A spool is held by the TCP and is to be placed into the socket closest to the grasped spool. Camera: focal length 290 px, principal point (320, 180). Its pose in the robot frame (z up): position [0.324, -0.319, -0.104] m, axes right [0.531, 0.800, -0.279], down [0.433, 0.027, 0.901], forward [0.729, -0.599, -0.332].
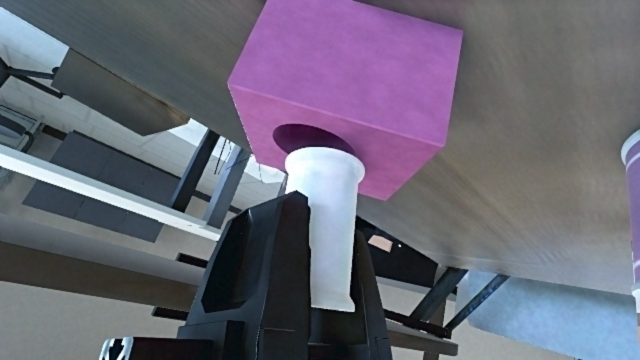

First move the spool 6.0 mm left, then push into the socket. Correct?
Not yet. Swing the spool's rear end 8 degrees left and 5 degrees to the far side, pivoting on its leading end. Then make that move, and slide it straight in.

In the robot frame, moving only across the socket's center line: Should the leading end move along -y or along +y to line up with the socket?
-y

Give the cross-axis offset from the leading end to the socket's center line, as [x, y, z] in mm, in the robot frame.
[-4.0, -4.5, 0.0]

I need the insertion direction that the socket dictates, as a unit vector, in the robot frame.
[0.00, 0.00, -1.00]

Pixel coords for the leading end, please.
(324, 167)

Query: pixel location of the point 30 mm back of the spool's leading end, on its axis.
(314, 247)

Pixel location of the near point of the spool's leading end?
(331, 147)

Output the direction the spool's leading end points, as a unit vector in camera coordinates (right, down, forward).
[0.12, -0.90, 0.41]

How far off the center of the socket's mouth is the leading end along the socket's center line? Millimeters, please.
5.9 mm

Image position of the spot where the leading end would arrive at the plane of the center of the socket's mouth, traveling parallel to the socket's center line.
(329, 153)

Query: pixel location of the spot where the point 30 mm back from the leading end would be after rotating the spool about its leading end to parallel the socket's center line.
(300, 245)
